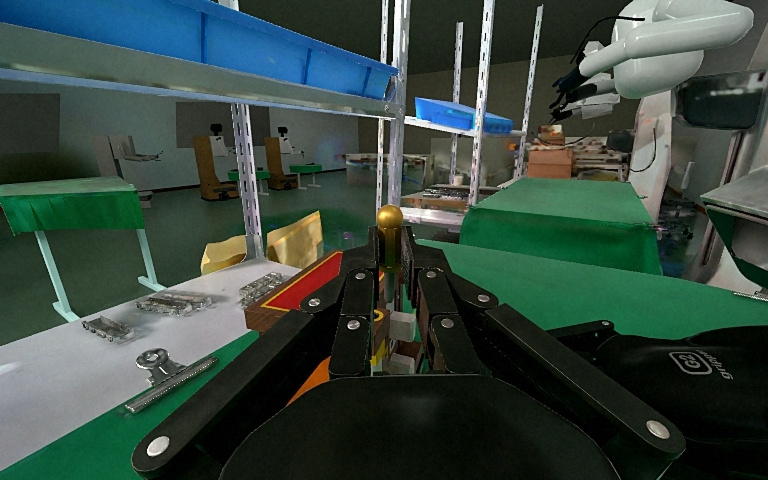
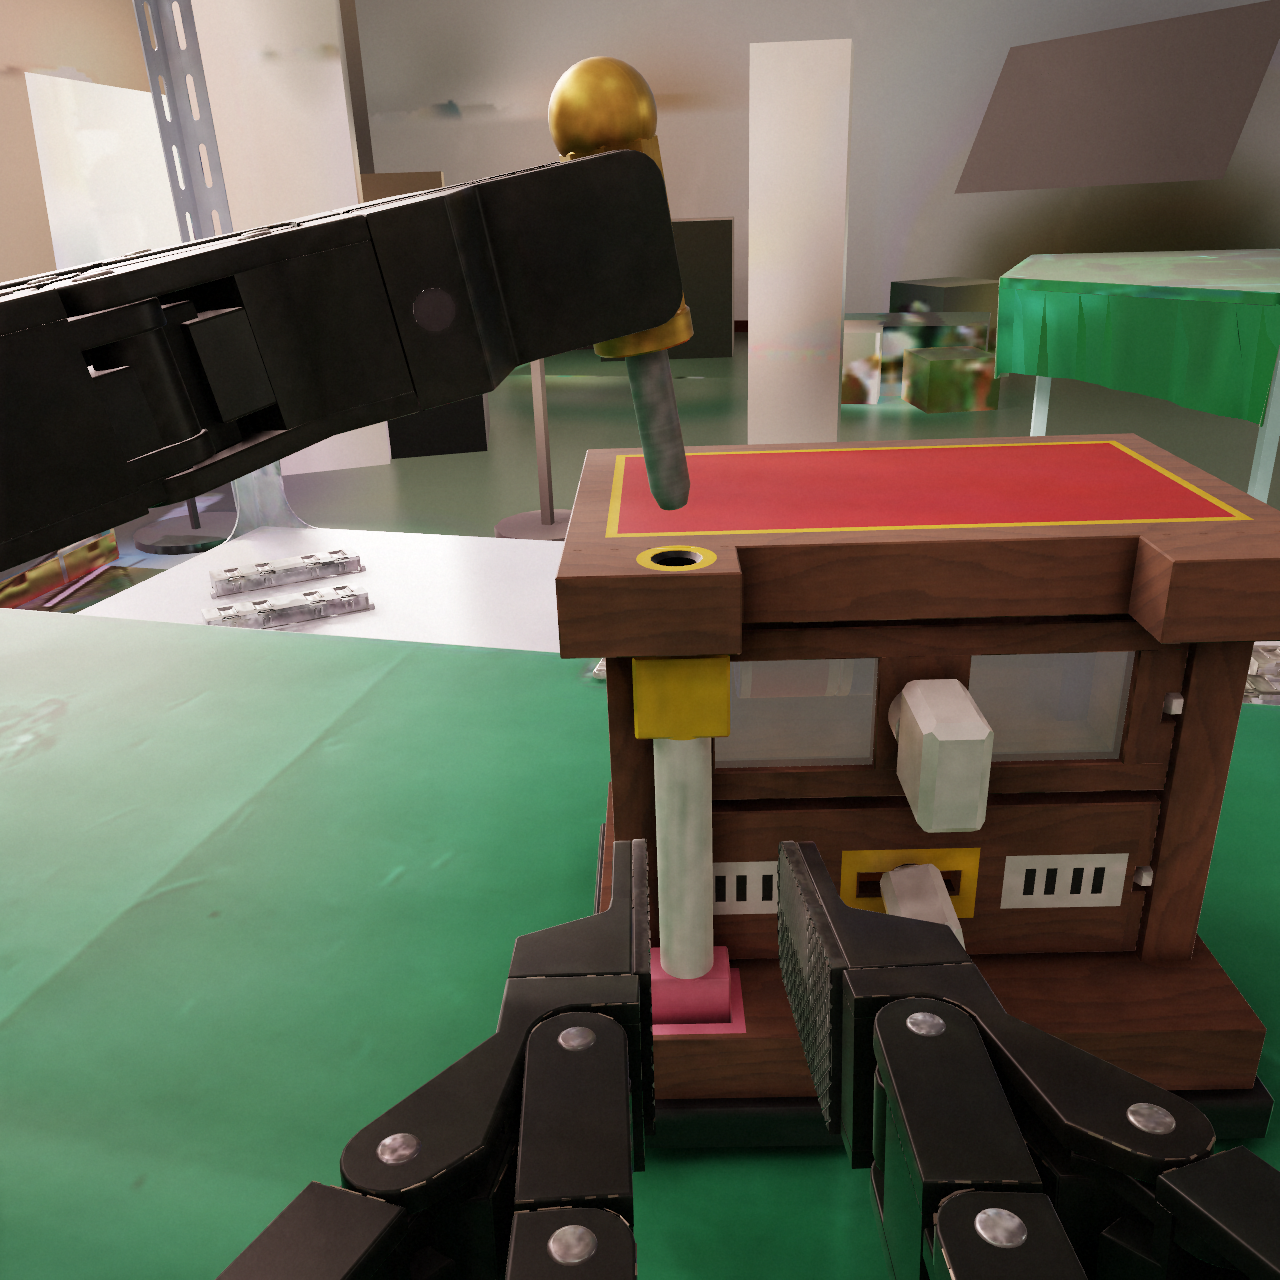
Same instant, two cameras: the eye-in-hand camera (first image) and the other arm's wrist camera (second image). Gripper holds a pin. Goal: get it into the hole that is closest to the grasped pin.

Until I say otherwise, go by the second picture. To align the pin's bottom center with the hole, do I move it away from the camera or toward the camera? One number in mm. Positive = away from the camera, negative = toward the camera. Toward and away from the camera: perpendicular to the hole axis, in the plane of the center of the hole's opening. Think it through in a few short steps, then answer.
The second picture: bottom at (673, 506), hole at (676, 557)
The first picture: bottom at (388, 301), hole at (372, 315)
Let g be the gap along the axis, d the offset away from the second picture's camera, and s the offset to the right in the second picture
s ≈ -0.2 mm
In the second picture it looks 7.7 mm out along the axis: 0.95 g + 0.32 d = 7.7
In the first picture it looks 9.7 mm across the axis (right is positive): -0.93 d + 0.36 s = 9.7
Solving: g = 11.6 mm, d = -10.5 mm
Answer: 10.5
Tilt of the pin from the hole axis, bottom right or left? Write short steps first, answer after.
Bottom at (673, 506)
50 mm back along its center line: (607, 143)
If it were straight, that would be at (666, 136)
The difference has a component of 58.2 px left
At about 7.69 px/mm, that's 58.2 / 7.69 = 7.6 mm
Its top leans asin(7.6 / 50) = 9° that way, so its bottom points right
Answer: right
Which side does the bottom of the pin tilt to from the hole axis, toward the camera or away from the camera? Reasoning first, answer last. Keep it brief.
If it were straight, the pin would be seen about 74° from end-on
It's seen about 71° from end-on
Its top leans 74 - 71 = 3° toward the camera, so its bottom points away from the camera
Answer: away
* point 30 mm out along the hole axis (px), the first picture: (372, 270)
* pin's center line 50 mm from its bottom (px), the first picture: (389, 223)
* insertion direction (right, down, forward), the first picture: [0.00, 0.95, 0.30]
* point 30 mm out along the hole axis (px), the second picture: (672, 368)
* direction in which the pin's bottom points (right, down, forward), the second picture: [0.18, 0.89, 0.43]
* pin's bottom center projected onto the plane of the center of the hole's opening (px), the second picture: (675, 579)
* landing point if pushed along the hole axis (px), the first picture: (388, 318)
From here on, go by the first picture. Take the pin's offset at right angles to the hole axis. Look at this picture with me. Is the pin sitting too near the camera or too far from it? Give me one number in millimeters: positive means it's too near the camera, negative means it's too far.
+3.7 mm
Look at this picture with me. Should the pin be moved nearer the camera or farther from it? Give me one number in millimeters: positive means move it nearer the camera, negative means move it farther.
-3.7 mm
